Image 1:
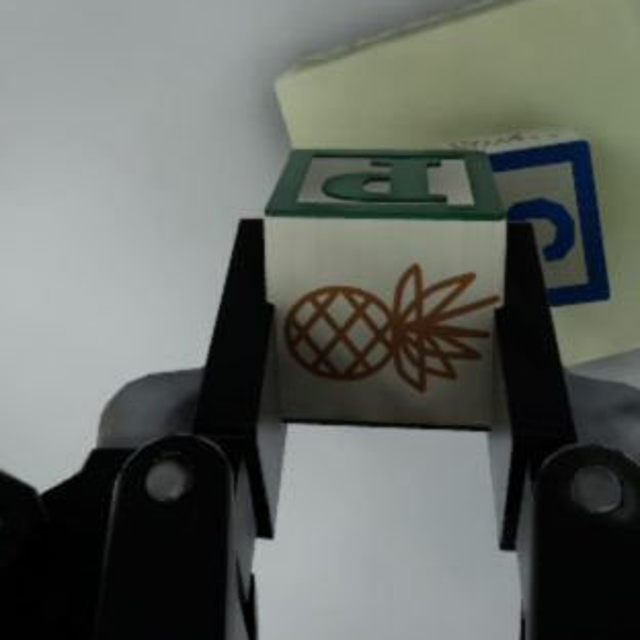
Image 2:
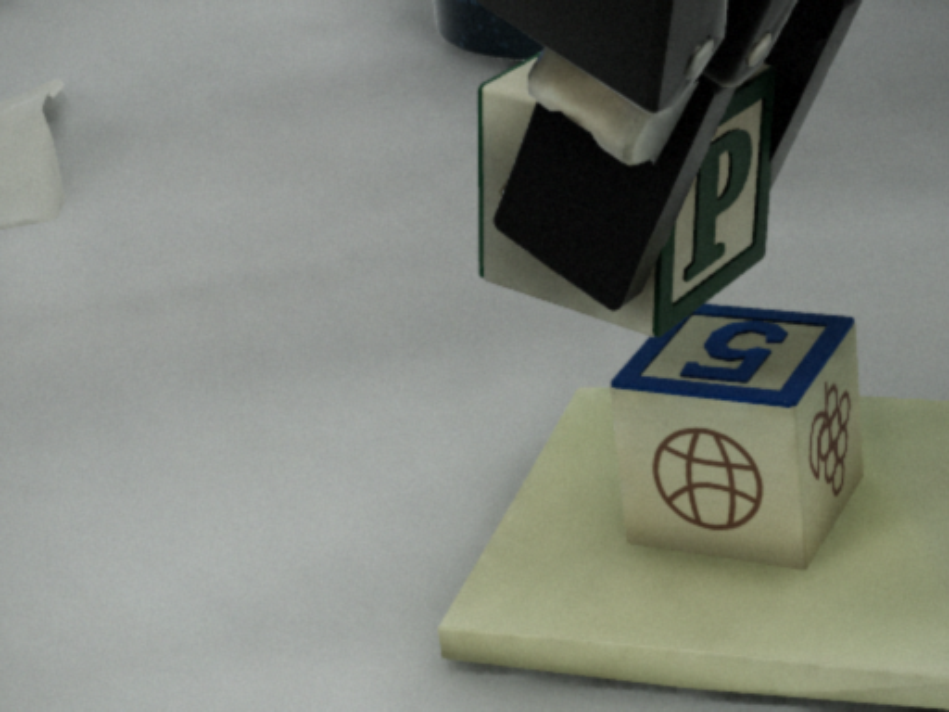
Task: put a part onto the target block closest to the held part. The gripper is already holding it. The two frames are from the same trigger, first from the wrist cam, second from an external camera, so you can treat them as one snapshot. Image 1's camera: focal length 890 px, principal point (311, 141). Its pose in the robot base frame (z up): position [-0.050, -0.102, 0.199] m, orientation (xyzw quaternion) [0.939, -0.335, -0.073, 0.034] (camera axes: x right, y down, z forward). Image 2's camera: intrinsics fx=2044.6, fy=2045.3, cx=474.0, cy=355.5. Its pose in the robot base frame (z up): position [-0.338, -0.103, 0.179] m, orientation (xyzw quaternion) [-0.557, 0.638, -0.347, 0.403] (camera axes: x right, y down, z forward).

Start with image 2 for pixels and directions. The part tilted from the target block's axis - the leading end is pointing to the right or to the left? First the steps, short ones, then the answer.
Leading end at (623, 268)
10 mm back along its center line: (625, 205)
If it were straight, that would be at (616, 203)
The difference has a component of 8.9 px to the right
At about 7.19 px/mm, that's 8.9 / 7.19 = 1.2 mm
Its tail end leans asin(1.2 / 10) = 7° that way, so its leading end points to the left
=> left

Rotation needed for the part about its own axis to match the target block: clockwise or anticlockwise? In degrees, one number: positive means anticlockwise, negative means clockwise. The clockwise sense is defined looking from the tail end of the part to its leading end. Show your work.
Across its leading end, its midline runs from (537, 241) to (713, 297)
Matched to the target block, that would run from (528, 248) to (721, 290)
So it's rolled about 10° clockwise
=> 10

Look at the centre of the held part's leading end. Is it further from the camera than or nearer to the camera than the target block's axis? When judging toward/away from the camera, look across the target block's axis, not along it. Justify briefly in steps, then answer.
Image 2: leading end at (623, 268), target block at (733, 349)
Image 1: leading end at (387, 239), target block at (516, 231)
Let g be the gap along the axis, d the offset away from image 2's camera, and s the offset to the right in image 2
s ≈ -15.0 mm
In image 2 it looks 12.6 mm out along the axis: 0.9 g + 0.44 d + 0.01 s = 12.6
In image 1 it looks -18.3 mm across the axis (right is positive): 1.0 d + 0.09 s = -18.3
Solving: g = 22.5 mm, d = -17.0 mm
=> nearer

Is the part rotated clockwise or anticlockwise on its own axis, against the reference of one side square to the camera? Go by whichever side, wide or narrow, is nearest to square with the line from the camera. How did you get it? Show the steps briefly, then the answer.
Across its leading end, its midline runs from (537, 241) to (713, 297)
Square to the camera, that would run from (519, 265) to (728, 272)
So it's rolled about 32° clockwise
=> clockwise

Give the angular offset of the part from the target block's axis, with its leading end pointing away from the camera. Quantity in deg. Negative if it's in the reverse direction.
4

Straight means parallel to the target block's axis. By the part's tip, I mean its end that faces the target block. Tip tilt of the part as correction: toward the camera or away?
As correction, the tip should be tilted 4° toward the camera.
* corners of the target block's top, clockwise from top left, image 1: (421, 163), (588, 137), (612, 300), (447, 322)
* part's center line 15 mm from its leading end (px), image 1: (385, 277)
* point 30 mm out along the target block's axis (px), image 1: (539, 275)
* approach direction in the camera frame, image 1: [0.11, -0.11, 0.99]
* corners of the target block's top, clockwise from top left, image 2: (678, 300), (856, 316), (796, 403), (607, 383)
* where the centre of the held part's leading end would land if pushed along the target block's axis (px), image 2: (638, 409)
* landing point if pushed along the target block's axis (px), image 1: (391, 211)

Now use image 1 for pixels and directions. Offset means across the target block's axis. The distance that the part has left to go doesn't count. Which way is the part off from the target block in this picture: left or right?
left

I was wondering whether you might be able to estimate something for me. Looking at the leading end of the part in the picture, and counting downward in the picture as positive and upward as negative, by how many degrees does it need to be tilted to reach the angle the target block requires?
+8°

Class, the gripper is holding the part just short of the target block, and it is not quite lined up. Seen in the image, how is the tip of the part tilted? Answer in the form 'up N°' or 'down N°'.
up 8°
